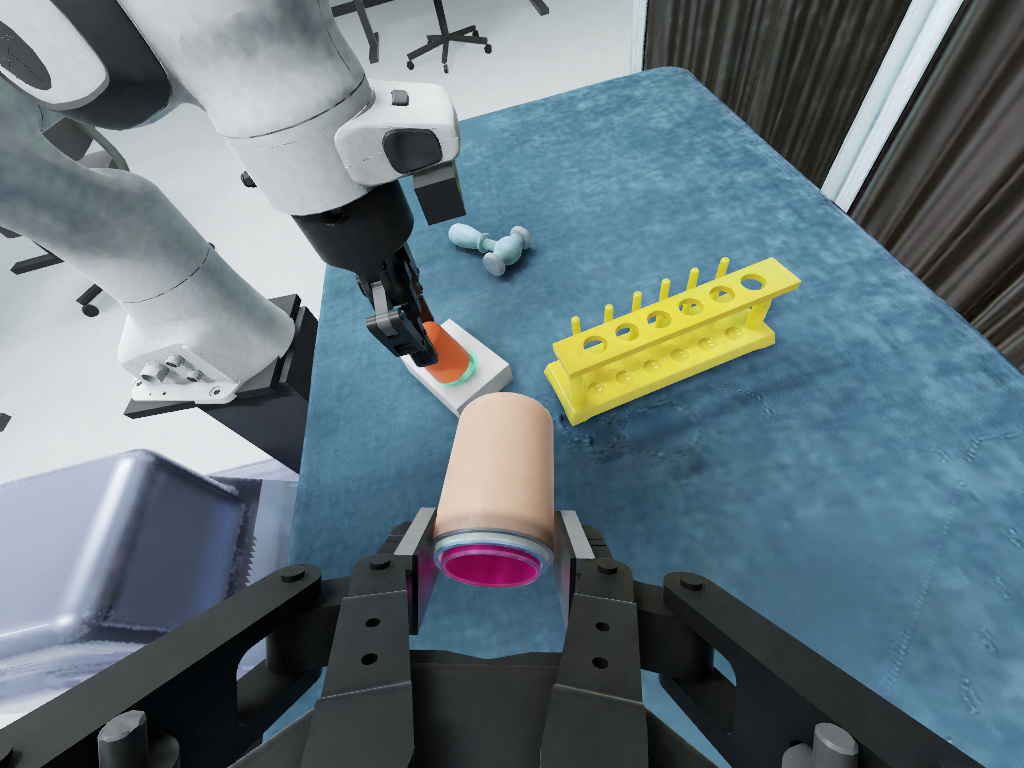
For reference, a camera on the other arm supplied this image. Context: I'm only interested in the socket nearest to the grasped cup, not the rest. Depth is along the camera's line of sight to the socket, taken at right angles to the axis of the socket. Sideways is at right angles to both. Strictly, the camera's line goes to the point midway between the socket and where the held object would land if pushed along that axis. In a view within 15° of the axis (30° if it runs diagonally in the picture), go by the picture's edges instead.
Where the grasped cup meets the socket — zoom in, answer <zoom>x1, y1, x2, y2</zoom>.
<zoom>410, 330, 510, 430</zoom>
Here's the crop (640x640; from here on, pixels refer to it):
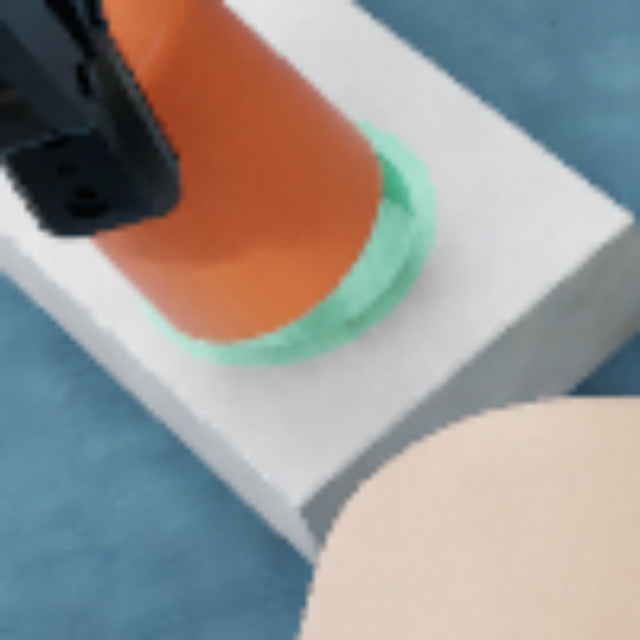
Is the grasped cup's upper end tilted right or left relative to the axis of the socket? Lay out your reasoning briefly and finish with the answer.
Leading end at x=263, y=225
20 mm back along its center line: x=198, y=161
If it were straight, that would be at x=228, y=151
The difference has a component of 31.1 px left
At about 6.26 px/mm, that's 31.1 / 6.26 = 5.0 mm
Its upper end leans asin(5.0 / 20) = 14° that way, so its leading end points right
=> left
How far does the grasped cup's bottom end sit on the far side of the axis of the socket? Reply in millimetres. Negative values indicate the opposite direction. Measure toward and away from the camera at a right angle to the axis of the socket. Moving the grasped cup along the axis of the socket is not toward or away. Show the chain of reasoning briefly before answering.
Leading end at x=263, y=225, socket at x=284, y=237
Gap along the axis ≈ 17.1 mm
Pushed straight in, it lands at x=292, y=284
Its miss has a component of 46.0 px toward the camera
Scale that way ≈ 4.43 px/mm
Offset = 46.0 / 4.43 = 10.4 mm
=> -10.4
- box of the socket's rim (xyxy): [156, 133, 414, 346]
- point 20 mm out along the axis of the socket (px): x=251, y=166
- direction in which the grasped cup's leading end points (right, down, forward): [0.41, 0.48, 0.77]
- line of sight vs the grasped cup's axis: 47°
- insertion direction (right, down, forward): [0.17, 0.56, 0.81]
